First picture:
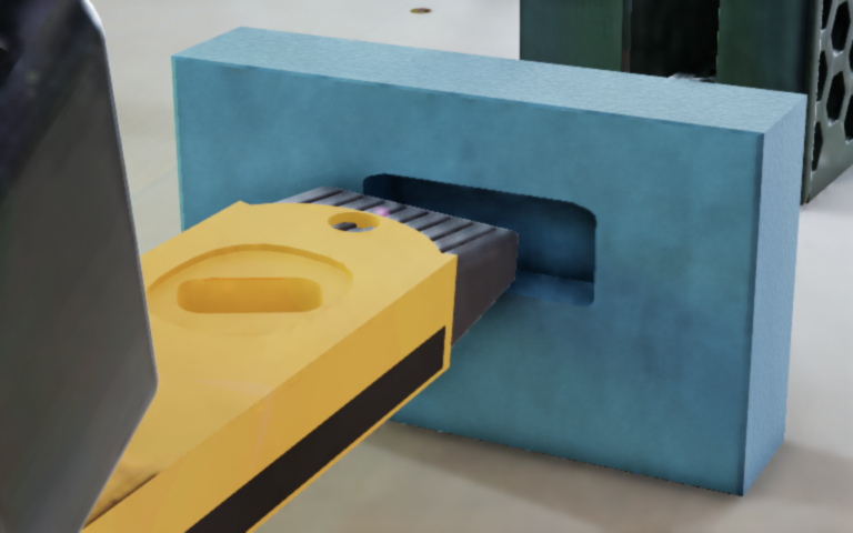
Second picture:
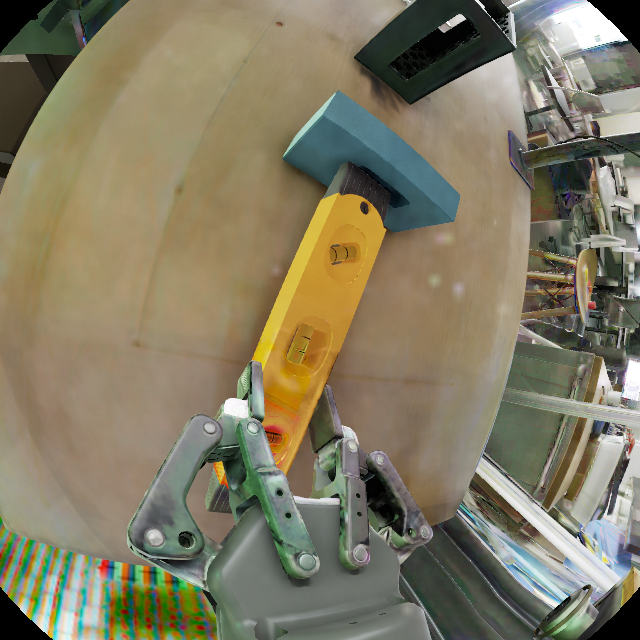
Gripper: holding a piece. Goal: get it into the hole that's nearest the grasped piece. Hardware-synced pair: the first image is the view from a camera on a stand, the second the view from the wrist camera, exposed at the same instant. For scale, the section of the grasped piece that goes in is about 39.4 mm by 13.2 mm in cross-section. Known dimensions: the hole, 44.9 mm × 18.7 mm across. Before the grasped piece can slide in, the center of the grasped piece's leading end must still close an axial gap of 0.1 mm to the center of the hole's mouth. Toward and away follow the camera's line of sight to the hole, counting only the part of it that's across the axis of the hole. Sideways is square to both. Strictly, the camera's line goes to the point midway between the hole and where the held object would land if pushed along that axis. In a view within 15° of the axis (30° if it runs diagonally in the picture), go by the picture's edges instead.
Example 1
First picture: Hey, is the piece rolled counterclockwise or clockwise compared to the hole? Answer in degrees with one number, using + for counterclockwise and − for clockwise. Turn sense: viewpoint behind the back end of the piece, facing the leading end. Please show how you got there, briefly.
Across its leading end, its midline runs from [417, 256] to [421, 205]
Matched to the hole, that would run from [419, 256] to [419, 205]
So it's rolled about 4° clockwise
So: -4
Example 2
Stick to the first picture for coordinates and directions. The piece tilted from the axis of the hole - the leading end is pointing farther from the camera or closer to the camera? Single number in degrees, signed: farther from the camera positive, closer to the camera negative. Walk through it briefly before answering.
If it were straight, the piece would be seen about 33° from end-on
It's seen about 33° from end-on
Its back end leans 33 - 33 = 0°
So: 0
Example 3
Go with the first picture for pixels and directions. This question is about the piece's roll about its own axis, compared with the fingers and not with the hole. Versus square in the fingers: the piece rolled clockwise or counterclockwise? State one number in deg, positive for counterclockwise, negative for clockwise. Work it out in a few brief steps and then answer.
Across its leading end, its midline runs from [417, 256] to [421, 205]
Square in the fingers, that would run from [420, 256] to [418, 204]
So it's rolled about 5° clockwise
So: -5
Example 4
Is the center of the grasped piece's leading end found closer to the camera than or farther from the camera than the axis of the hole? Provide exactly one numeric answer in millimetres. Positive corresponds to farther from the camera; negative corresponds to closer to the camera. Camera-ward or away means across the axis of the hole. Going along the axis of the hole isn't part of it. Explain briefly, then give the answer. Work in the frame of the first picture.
The first picture: leading end at [419, 230], hole at [475, 238]
The second picture: leading end at [367, 179], hole at [380, 188]
Let g be the gap along the axis, d the offset away from the first picture's camera, and s the offset downward in the first picture
s ≈ -6.8 mm
In the first picture it looks 7.3 mm out along the axis: 0.53 g + 0.85 d + 0.02 s = 7.3
In the second picture it looks -2.6 mm out along the axis: 0.84 g + 0.11 d + 0.53 s = -2.6
Solving: g = 0.1 mm, d = 8.7 mm
So: 8.7
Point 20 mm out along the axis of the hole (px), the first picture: [424, 275]
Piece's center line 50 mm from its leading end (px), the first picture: [273, 330]
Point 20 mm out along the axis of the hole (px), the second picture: [371, 211]
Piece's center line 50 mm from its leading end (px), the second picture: [341, 242]
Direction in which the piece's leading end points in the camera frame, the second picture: [0.37, -0.92, 0.08]
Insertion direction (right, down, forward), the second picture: [0.37, -0.92, 0.07]
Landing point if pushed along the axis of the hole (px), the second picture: [367, 179]
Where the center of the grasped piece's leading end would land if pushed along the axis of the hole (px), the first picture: [419, 230]
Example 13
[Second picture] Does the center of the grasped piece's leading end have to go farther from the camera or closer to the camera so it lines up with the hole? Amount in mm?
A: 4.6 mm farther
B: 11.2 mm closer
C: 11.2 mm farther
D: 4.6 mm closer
A
